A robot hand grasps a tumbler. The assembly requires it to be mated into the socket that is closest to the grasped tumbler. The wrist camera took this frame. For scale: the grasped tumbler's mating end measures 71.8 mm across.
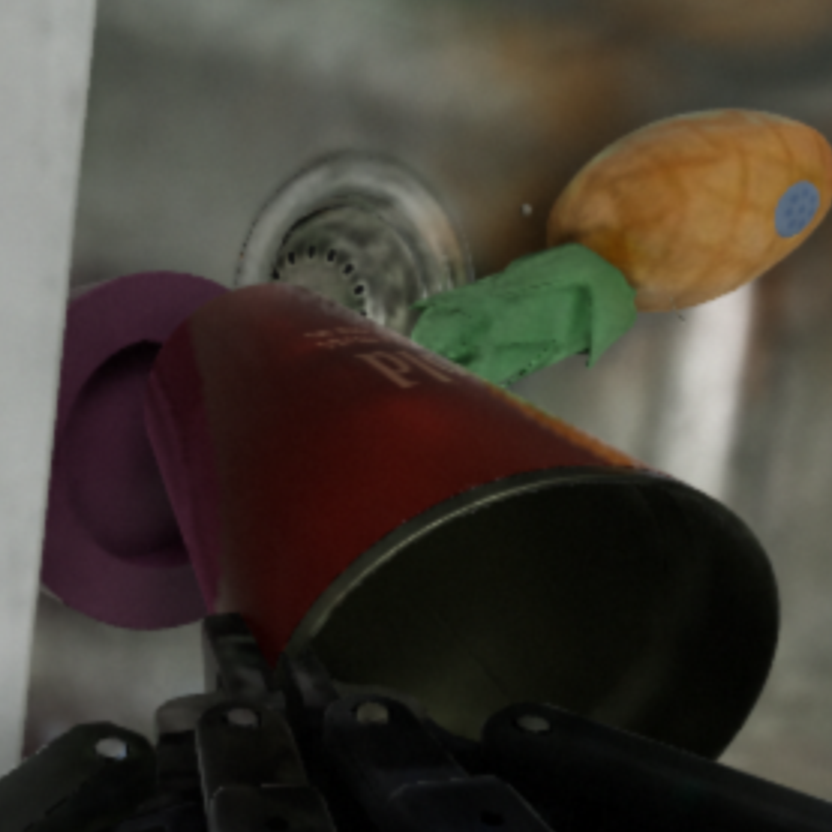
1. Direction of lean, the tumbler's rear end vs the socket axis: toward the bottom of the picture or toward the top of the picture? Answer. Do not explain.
Down
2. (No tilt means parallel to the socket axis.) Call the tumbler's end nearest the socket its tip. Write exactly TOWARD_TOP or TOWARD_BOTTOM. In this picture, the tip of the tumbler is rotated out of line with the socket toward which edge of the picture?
TOWARD_TOP
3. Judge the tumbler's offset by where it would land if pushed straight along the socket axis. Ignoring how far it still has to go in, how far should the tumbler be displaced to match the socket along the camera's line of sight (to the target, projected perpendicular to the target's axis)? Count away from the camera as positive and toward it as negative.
-16.4 mm
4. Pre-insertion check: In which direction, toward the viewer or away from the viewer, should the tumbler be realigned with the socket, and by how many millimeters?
Toward the viewer, 16.4 mm
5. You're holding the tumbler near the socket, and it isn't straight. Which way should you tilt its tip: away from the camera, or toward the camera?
toward
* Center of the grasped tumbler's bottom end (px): (255, 394)
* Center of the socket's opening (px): (167, 454)
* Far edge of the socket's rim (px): (263, 460)
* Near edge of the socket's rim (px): (61, 447)
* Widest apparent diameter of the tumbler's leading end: 234 px
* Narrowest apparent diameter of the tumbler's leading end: 199 px
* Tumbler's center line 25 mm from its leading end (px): (283, 427)
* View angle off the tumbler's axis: 29°
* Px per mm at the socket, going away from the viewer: 2.7
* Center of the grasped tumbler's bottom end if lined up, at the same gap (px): (203, 459)
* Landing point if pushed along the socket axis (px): (217, 393)
